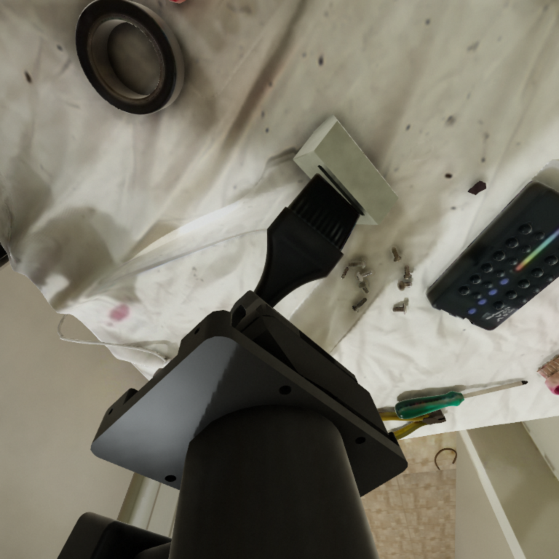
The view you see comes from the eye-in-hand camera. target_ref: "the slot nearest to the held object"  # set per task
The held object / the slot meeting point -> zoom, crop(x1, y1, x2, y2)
crop(220, 130, 430, 340)
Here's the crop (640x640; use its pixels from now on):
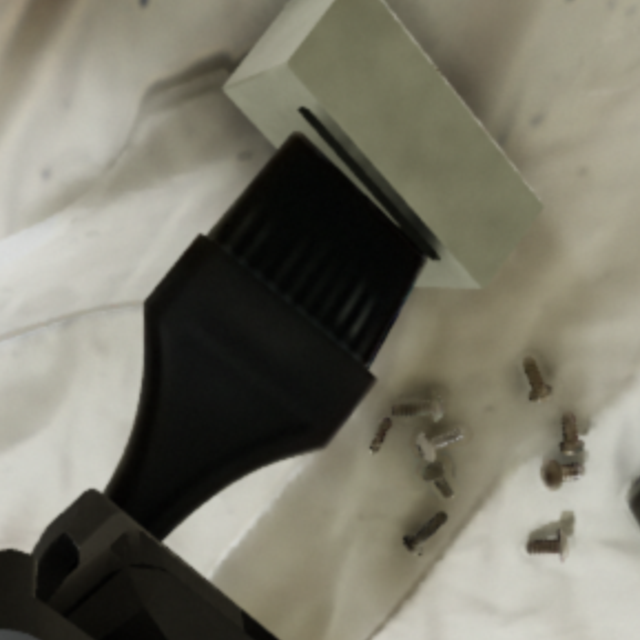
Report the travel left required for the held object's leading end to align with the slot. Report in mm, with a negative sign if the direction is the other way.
0.1
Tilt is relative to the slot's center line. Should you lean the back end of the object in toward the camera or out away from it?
toward
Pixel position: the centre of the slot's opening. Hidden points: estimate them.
(371, 187)
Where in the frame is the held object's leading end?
(366, 195)
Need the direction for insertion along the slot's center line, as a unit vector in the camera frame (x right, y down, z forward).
[0.60, -0.80, 0.10]
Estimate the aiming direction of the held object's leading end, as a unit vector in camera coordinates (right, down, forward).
[0.59, -0.81, 0.00]
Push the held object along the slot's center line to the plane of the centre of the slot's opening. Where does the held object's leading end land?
(372, 188)
